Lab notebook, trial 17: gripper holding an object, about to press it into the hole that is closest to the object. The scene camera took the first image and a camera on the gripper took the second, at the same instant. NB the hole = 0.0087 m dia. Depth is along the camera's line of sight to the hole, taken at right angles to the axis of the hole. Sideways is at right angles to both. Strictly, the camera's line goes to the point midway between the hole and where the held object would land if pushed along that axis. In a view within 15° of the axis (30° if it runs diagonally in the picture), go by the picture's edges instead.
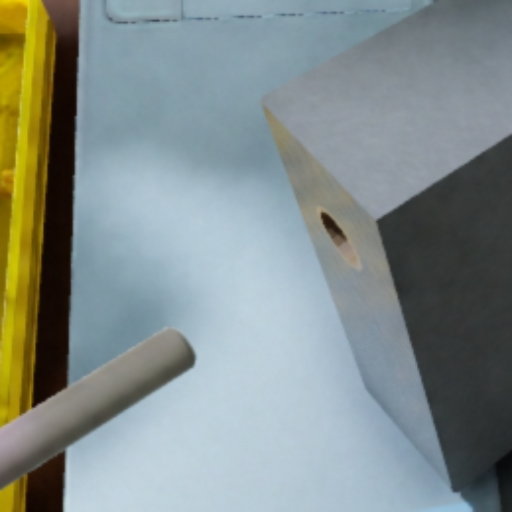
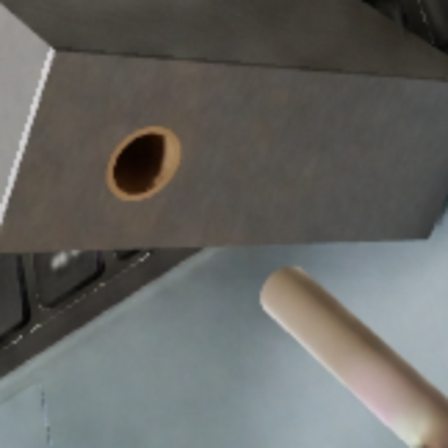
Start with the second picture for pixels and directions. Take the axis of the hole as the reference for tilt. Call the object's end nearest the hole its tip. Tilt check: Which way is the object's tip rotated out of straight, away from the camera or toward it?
The tip is rotated 5° away from the camera.
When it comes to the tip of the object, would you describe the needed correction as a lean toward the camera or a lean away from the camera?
Toward
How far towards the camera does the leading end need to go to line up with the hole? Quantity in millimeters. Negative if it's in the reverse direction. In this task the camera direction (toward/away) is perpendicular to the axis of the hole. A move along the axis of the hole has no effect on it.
9
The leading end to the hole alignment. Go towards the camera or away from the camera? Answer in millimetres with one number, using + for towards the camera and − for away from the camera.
9
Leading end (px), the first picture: (187, 342)
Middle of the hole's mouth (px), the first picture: (339, 238)
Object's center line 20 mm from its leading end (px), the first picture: (41, 433)
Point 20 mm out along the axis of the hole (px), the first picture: (206, 322)
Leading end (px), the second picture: (279, 285)
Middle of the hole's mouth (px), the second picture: (144, 163)
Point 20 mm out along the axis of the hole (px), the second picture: (230, 241)
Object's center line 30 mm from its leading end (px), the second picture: (426, 419)
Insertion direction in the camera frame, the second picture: [-0.64, -0.40, 0.66]
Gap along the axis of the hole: 23 mm
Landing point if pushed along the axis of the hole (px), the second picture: (180, 196)
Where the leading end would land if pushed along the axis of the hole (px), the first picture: (331, 250)
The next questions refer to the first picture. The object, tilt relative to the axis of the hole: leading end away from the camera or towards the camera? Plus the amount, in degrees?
Away, 5°
